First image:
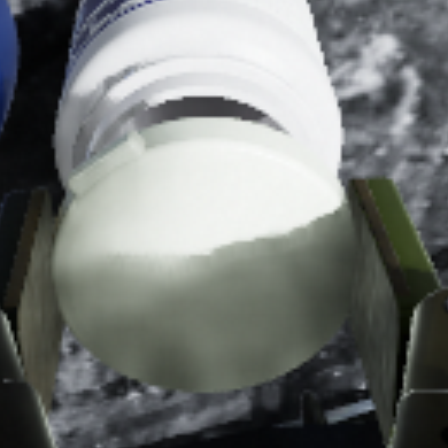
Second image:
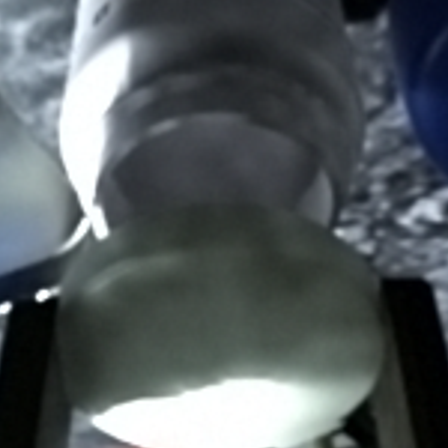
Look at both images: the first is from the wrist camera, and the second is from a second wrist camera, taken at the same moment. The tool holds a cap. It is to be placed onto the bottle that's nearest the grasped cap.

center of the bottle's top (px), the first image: [200, 192]
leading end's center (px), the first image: [205, 247]
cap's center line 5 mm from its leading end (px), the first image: [205, 267]
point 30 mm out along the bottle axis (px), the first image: [206, 300]
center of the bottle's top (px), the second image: [216, 212]
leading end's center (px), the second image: [217, 320]
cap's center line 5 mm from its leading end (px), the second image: [219, 349]
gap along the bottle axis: 19.0 mm
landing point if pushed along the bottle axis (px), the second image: [215, 220]
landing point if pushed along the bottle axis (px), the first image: [201, 183]

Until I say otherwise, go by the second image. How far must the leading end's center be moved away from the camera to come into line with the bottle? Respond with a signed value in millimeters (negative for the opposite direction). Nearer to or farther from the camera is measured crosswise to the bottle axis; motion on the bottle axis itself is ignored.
-1.6

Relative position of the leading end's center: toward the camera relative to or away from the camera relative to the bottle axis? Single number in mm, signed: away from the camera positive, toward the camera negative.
1.6

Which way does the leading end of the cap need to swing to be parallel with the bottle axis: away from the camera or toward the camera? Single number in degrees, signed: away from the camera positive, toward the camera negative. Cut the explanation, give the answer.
-2

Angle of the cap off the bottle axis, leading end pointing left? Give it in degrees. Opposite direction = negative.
1

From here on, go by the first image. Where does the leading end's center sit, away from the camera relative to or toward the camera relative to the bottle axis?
toward
